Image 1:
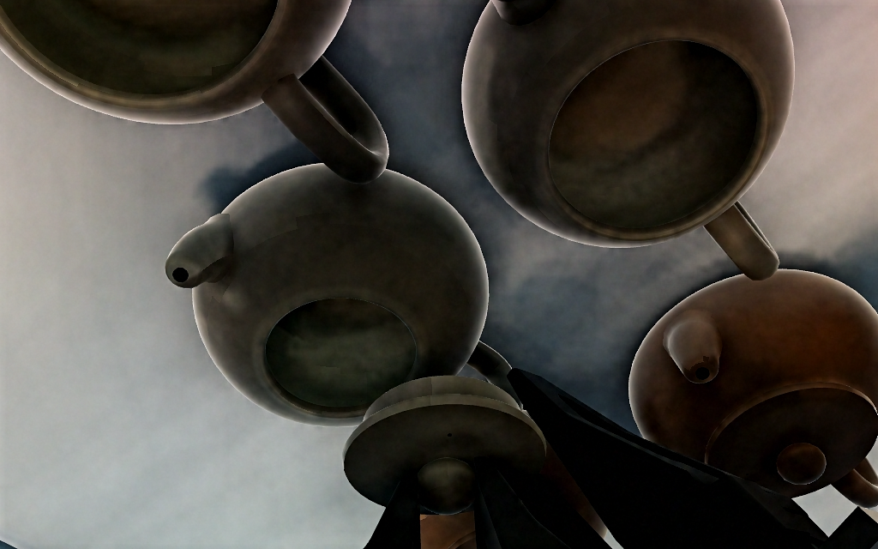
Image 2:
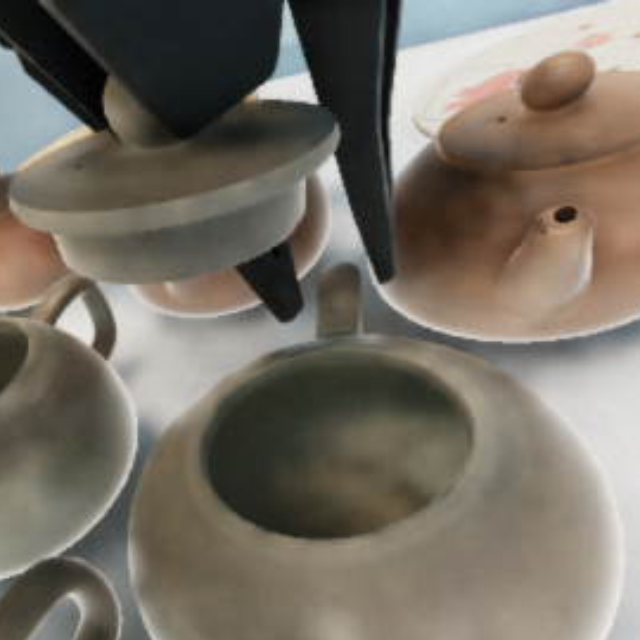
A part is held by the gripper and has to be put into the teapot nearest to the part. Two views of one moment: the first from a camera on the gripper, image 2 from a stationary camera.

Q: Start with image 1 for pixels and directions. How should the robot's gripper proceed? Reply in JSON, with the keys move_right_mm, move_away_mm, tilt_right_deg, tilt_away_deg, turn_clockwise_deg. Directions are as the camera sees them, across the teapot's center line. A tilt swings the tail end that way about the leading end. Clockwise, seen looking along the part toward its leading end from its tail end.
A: {"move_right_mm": -23.8, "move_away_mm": 6.0, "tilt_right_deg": 1, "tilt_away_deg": -8, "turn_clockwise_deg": 0}
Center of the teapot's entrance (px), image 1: [341, 359]
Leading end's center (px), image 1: [442, 423]
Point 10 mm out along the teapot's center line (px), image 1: [340, 387]
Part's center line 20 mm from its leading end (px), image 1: [447, 503]
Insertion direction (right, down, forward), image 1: [-0.07, -0.60, 0.80]
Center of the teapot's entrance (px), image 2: [323, 429]
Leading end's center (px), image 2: [180, 226]
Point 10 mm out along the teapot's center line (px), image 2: [317, 381]
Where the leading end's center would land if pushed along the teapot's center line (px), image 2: [225, 373]
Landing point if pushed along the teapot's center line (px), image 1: [434, 339]
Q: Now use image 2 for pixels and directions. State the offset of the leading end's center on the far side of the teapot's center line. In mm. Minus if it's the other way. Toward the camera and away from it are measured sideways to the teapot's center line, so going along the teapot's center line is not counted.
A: +20.1
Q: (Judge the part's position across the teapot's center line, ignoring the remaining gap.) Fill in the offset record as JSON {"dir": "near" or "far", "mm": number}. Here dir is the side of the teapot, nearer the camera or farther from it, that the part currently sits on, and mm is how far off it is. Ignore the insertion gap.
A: {"dir": "far", "mm": 20.1}
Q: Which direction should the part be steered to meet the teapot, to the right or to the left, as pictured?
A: It should be steered to the right.
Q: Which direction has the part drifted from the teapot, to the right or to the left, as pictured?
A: It has drifted to the left.
